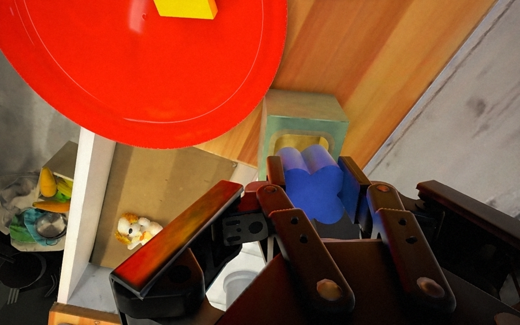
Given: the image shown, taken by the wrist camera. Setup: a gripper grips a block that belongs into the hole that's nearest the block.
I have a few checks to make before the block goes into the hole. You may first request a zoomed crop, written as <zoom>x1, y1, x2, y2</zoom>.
<zoom>240, 130, 380, 270</zoom>
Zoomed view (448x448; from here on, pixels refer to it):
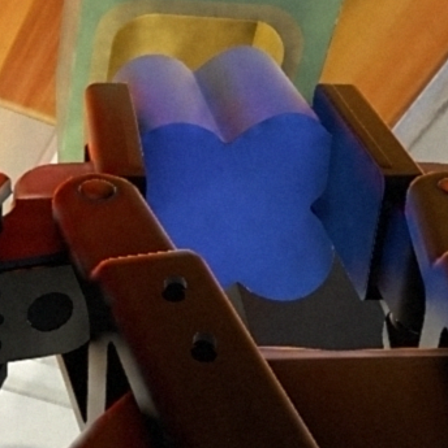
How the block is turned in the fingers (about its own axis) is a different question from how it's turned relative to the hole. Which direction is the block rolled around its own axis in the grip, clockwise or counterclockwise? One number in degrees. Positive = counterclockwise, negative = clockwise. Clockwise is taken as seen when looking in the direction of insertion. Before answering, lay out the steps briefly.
Across its leading end, its midline runs from [113, 137] to [281, 124]
Square in the fingers, that would run from [113, 130] to [281, 130]
So it's rolled about 5° counterclockwise
Final answer: 5
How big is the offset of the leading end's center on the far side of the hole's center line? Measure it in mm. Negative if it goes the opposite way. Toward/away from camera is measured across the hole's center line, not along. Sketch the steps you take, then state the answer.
Leading end at [197, 130], hole at [189, 91]
Gap along the axis ≈ 11.6 mm
Pushed straight in, it lands at [190, 99]
Its miss has a component of 8.4 px away from the camera
Scale that way ≈ 3.75 px/mm
Offset = 8.4 / 3.75 = 2.2 mm
Final answer: 2.2
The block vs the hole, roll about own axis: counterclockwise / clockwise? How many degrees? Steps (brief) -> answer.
Across its leading end, its midline runs from [113, 137] to [281, 124]
Matched to the hole, that would run from [113, 123] to [280, 137]
So it's rolled about 10° counterclockwise
Final answer: counterclockwise, 10°
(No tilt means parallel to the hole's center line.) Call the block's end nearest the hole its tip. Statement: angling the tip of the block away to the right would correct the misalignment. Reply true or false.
true
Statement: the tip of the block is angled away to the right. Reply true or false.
false
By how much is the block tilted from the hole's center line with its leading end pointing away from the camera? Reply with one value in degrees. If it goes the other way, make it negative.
14
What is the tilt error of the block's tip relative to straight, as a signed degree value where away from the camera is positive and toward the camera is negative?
+14°
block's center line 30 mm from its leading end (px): [222, 191]
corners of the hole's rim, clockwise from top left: [116, 9], [292, 23], [254, 163], [95, 153]
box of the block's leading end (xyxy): [107, 42, 281, 213]
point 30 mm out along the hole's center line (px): [209, 177]
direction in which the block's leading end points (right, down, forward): [-0.02, -0.34, 0.94]
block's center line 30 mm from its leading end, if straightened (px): [219, 226]
